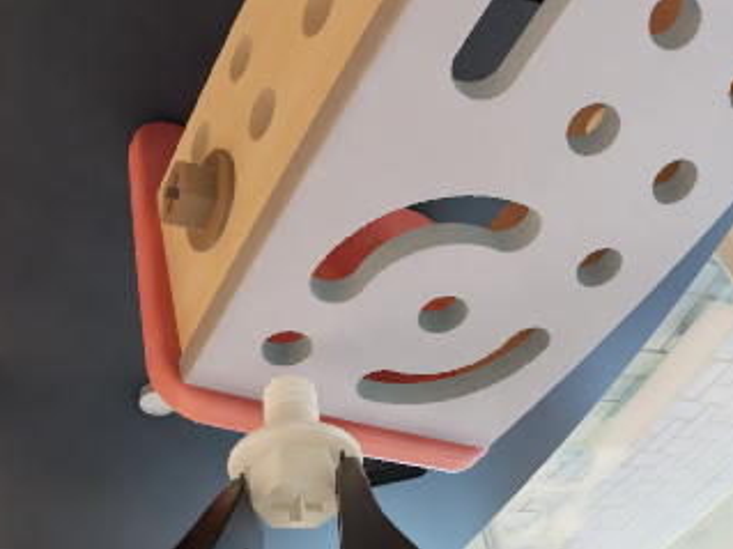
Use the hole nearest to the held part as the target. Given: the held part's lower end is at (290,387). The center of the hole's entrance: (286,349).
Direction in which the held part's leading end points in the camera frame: [-0.04, -0.65, 0.76]
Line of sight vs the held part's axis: 47°
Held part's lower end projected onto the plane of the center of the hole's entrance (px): (284,338)
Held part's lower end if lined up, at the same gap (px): (292,398)
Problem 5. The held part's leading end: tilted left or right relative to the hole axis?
Right
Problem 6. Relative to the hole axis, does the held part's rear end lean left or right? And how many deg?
Left, 2°
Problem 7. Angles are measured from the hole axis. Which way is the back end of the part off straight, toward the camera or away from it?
Toward the camera, by 5°.
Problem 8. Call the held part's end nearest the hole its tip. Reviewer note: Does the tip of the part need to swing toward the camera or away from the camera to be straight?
The tip needs to swing 5° toward the camera.
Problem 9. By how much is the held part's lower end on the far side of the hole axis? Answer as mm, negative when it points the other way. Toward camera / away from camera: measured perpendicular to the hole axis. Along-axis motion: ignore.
-4.9
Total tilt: 5°
